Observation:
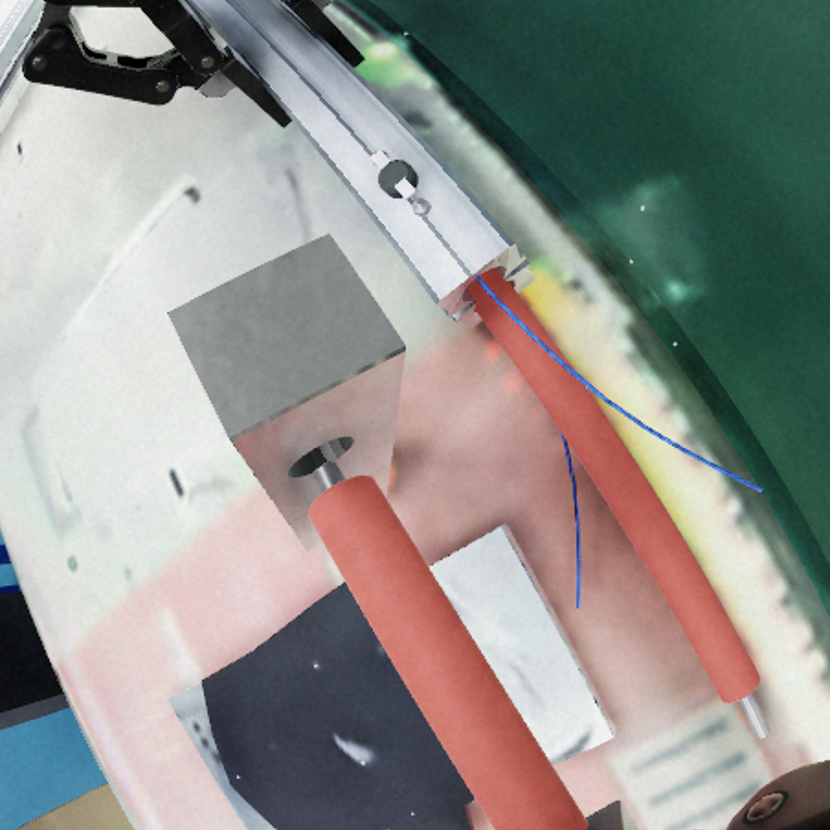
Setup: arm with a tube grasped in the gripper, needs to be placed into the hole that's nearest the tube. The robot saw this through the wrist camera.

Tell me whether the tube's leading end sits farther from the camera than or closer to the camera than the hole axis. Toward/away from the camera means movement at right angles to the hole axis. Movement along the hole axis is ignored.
Closer
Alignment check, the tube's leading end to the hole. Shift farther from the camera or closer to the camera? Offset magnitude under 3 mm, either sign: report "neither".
Farther
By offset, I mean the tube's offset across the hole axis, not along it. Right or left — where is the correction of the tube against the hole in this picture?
Right
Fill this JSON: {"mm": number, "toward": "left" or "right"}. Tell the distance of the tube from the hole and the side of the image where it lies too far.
{"mm": 0.7, "toward": "left"}
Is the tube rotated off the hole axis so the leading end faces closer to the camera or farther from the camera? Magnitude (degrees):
Farther, 7°
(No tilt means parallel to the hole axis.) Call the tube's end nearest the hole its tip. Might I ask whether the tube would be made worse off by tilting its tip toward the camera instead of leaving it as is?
No
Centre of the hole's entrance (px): [321, 457]
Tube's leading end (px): [323, 468]
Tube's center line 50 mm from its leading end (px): [459, 694]
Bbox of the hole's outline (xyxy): [288, 436, 353, 477]
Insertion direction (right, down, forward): [-0.49, -0.83, 0.26]
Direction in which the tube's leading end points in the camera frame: [-0.49, -0.79, 0.37]
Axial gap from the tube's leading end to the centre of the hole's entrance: 3.4 mm
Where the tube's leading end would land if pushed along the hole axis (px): [315, 453]
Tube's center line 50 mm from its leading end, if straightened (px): [454, 693]
